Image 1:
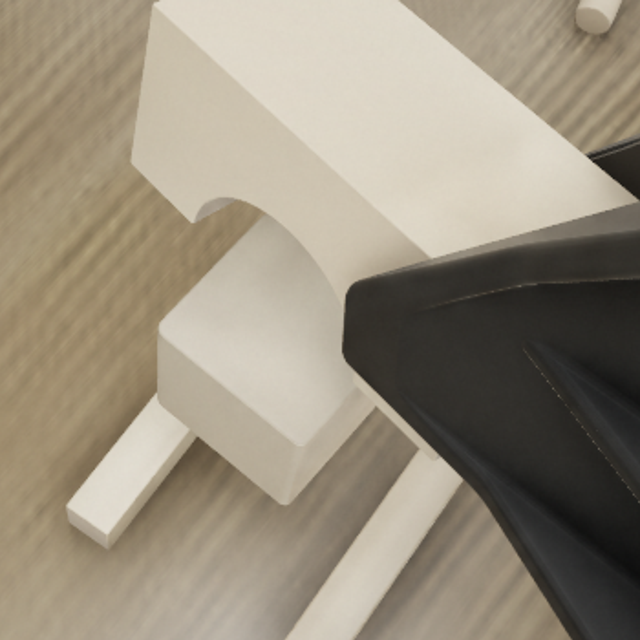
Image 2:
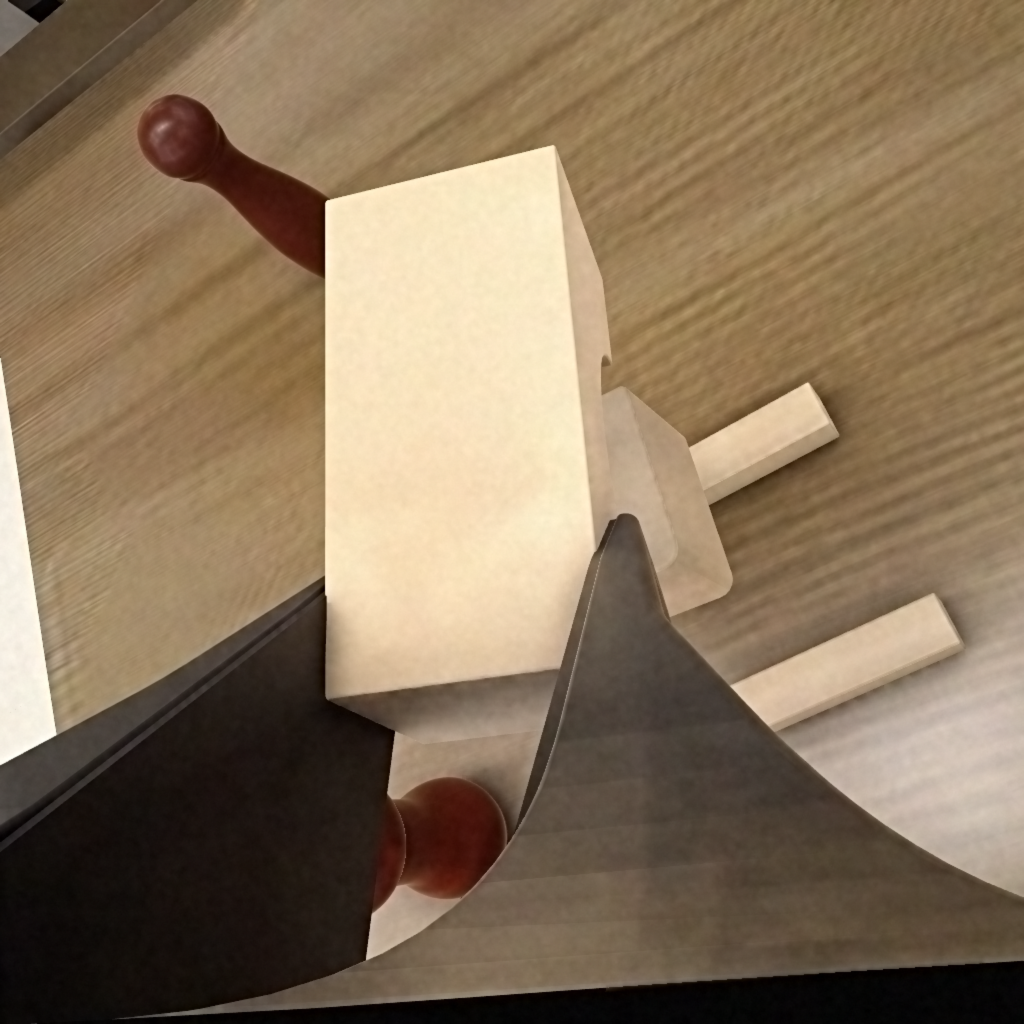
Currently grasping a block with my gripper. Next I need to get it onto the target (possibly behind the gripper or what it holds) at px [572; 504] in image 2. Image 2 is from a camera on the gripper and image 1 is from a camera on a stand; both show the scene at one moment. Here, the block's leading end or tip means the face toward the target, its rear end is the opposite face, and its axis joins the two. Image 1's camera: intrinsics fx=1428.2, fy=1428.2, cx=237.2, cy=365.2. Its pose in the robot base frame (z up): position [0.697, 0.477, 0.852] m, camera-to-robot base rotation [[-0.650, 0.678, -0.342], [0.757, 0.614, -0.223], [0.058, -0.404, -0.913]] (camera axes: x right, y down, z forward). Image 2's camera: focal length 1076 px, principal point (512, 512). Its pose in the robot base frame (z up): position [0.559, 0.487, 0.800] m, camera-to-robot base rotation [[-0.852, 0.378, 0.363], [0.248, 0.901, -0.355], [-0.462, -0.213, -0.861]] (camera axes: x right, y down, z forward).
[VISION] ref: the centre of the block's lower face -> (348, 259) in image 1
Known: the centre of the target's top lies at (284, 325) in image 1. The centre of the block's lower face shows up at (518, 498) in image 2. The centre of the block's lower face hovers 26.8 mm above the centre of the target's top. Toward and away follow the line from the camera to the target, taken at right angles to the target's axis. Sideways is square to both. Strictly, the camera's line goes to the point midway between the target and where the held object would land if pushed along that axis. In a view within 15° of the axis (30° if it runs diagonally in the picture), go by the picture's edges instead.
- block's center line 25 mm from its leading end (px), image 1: (392, 129)
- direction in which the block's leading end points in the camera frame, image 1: [-0.16, 0.59, 0.79]
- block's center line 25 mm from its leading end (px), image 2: (459, 416)
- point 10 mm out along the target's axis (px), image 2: (544, 490)
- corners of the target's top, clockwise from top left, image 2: (473, 454), (624, 383), (684, 561), (519, 627)
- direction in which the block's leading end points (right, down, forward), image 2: [0.27, 0.35, 0.90]
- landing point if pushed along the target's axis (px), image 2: (598, 537)
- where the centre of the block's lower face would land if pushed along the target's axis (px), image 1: (326, 340)
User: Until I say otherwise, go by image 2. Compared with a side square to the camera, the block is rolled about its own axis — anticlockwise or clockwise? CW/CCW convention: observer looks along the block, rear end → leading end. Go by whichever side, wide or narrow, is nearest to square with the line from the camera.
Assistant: clockwise
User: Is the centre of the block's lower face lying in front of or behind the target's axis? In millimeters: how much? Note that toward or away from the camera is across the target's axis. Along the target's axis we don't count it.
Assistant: in front, 7 mm
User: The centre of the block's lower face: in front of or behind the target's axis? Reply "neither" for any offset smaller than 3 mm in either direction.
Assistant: in front
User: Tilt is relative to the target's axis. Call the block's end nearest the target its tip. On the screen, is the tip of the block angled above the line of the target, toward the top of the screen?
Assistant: No
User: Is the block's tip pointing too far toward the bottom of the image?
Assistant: Yes
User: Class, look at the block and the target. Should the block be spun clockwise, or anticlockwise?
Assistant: anticlockwise
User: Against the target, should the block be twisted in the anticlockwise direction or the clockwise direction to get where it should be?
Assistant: anticlockwise
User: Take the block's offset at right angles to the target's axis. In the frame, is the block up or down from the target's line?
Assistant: It's down from the line in the frame.
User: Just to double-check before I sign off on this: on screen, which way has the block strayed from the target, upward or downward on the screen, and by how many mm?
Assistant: Downward, 3 mm
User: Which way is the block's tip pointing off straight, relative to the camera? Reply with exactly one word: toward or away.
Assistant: away
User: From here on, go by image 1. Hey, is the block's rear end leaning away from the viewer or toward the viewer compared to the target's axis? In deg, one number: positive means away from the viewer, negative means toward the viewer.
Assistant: 14
